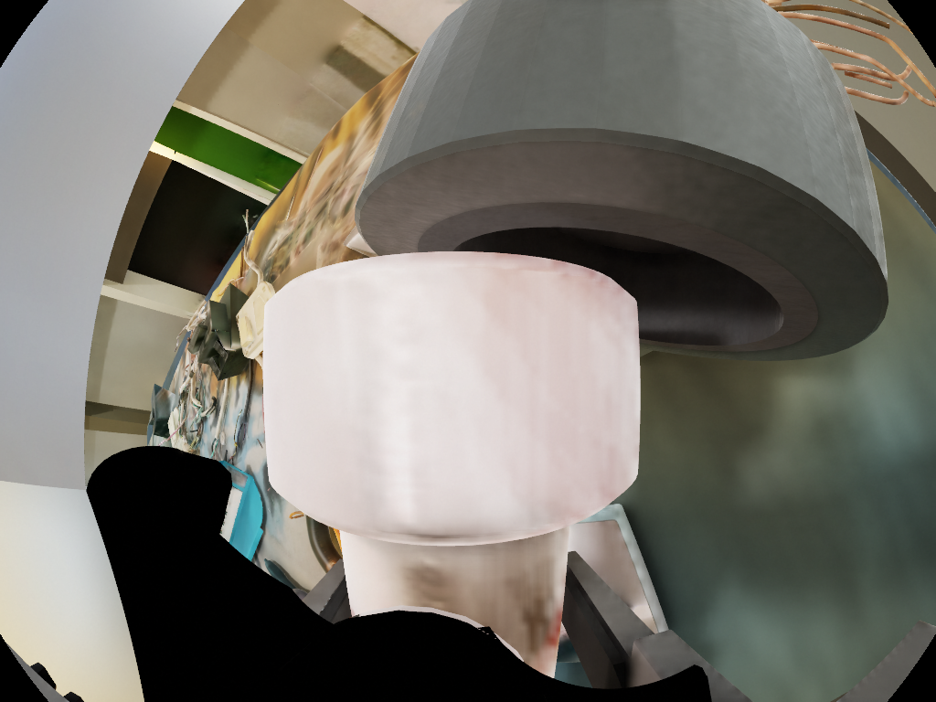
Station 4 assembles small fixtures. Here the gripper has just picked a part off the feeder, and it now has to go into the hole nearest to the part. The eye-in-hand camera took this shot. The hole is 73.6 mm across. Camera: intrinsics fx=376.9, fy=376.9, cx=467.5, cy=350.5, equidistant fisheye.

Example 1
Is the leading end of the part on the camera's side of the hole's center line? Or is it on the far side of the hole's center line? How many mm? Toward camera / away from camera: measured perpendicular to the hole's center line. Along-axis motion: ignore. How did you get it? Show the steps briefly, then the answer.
Leading end at [450, 302], hole at [614, 304]
Gap along the axis ≈ 8.5 mm
Pushed straight in, it lands at [460, 263]
Its miss has a component of 7.3 px towards the camera
Scale that way ≈ 1.25 px/mm
Offset = 7.3 / 1.25 = 5.8 mm
Final answer: camera's side, 5.8 mm
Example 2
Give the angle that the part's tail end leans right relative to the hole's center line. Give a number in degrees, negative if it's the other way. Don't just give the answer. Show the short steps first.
Leading end at [450, 302]
50 mm back along its center line: [454, 537]
If it were straight, that would be at [397, 529]
The difference has a component of 56.5 px right
At about 4.62 px/mm, that's 56.5 / 4.62 = 12.2 mm
Its tail end leans asin(12.2 / 50) = 14° that way, so its leading end points left
Final answer: +14
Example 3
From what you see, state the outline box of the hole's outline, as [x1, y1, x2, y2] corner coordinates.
[450, 227, 783, 345]
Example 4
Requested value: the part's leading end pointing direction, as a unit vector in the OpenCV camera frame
[-0.01, -1.00, 0.05]
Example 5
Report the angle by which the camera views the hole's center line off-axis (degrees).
76 degrees
